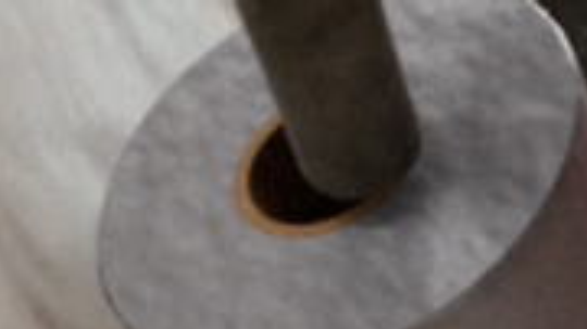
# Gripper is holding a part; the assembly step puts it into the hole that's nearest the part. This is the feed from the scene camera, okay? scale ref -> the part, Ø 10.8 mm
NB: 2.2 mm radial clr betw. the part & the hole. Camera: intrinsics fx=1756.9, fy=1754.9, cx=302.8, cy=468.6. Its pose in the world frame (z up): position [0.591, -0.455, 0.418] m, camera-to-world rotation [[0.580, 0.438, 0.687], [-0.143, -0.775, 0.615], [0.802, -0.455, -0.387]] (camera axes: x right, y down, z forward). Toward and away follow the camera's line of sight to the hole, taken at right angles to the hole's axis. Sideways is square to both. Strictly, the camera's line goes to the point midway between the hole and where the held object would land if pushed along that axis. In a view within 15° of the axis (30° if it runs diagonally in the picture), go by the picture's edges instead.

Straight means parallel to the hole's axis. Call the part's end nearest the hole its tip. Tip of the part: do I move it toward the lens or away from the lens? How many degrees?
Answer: Toward the lens, 5°

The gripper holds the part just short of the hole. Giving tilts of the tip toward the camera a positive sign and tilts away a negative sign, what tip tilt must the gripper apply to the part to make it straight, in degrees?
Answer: +5°

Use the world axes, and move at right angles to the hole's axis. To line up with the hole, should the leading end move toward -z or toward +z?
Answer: -z

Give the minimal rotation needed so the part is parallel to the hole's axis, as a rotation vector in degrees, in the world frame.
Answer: [-1, -8, -4]

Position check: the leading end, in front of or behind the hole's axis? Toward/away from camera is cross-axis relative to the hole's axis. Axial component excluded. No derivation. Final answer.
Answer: in front

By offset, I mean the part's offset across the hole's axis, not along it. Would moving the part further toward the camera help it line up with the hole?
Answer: No

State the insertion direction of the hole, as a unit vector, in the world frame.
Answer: [0.98, 0.00, -0.21]

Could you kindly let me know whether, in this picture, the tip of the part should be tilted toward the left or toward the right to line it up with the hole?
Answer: The tip should be tilted toward the right.

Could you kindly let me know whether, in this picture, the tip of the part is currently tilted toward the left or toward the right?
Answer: The tip is tilted toward the left.

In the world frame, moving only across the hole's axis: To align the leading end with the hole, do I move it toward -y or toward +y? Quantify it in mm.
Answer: +y, 5.4 mm

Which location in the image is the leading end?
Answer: (362, 153)

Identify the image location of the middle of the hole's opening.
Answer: (325, 158)

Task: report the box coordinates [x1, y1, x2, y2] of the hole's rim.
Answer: [248, 93, 404, 225]

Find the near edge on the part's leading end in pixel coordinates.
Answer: (385, 194)

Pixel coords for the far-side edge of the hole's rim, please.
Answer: (298, 110)

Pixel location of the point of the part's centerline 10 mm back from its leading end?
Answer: (333, 72)

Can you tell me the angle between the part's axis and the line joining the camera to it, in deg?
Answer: 44 degrees

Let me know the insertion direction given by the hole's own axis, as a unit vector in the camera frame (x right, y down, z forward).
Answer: [0.40, 0.52, 0.75]

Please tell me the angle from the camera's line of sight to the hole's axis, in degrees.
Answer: 49 degrees

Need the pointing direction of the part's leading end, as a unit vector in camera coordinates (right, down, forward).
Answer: [0.26, 0.51, 0.82]

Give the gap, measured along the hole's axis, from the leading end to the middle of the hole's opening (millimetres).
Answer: 3.6 mm

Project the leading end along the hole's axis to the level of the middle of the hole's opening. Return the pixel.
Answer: (377, 180)

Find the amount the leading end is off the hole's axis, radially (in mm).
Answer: 6.9 mm
